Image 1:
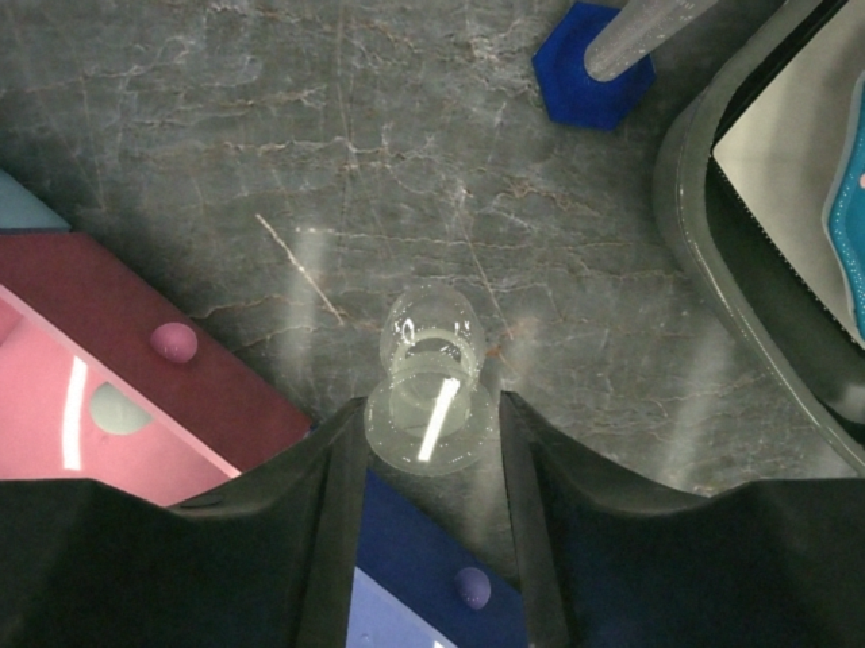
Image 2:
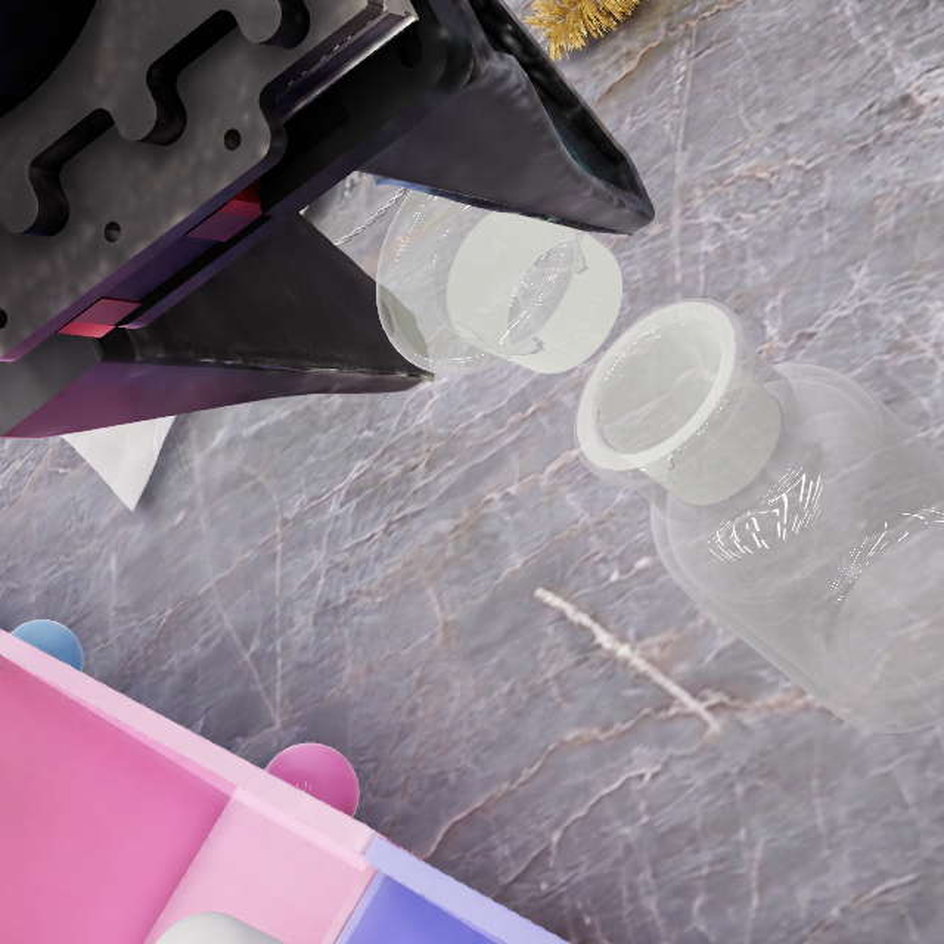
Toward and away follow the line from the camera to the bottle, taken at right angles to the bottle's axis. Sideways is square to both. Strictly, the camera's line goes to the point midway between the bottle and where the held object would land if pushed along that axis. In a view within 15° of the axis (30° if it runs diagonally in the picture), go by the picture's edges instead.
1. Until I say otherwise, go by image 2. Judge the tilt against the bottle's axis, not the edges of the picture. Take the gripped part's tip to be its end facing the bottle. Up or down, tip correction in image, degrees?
Down 7°
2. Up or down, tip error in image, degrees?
Up 7°
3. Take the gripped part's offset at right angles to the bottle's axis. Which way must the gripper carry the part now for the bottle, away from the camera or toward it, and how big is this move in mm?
Toward the camera, 3.5 mm.
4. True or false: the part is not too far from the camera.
False
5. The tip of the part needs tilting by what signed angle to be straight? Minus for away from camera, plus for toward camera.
+13°
